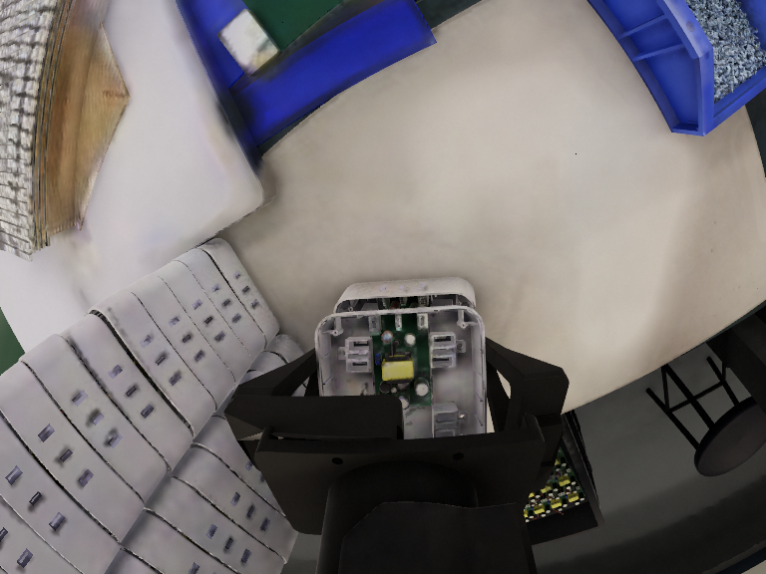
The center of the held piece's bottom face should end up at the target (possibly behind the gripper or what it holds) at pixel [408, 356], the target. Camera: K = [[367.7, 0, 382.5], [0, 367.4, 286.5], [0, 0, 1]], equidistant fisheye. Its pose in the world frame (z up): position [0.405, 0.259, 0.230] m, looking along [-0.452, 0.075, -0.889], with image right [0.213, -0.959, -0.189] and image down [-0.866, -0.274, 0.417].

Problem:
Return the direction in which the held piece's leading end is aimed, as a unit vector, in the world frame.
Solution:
[-0.46, 0.00, -0.89]
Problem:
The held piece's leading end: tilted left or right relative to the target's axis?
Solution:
Left
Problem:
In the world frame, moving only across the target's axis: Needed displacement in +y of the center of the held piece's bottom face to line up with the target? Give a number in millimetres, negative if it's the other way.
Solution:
0.7
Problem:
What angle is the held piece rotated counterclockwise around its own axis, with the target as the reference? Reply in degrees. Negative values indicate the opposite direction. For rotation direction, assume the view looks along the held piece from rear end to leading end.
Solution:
-2
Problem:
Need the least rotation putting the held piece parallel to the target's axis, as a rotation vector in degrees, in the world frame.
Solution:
[0, -27, 0]
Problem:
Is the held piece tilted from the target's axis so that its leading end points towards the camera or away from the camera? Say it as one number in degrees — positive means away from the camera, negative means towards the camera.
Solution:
27
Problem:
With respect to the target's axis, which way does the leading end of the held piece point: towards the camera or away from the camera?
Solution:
Away
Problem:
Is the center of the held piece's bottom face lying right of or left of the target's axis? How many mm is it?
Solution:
Right, 0.8 mm
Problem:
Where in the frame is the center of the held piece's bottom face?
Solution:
(403, 384)
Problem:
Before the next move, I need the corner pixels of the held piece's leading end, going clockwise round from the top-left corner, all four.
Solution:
(323, 313), (475, 303), (479, 448), (335, 454)
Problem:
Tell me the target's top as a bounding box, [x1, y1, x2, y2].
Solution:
[328, 289, 478, 406]
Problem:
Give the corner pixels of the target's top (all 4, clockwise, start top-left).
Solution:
(328, 298), (475, 289), (478, 406), (355, 406)
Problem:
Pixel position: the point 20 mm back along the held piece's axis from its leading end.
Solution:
(402, 392)
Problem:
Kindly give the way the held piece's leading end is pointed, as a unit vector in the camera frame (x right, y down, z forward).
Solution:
[0.07, 0.03, 1.00]
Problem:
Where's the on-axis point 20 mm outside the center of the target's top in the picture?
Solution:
(404, 374)
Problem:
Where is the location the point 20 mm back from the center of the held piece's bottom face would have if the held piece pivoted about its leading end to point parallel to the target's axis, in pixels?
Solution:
(398, 406)
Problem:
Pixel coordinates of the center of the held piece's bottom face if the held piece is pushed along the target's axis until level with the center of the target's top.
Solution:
(409, 356)
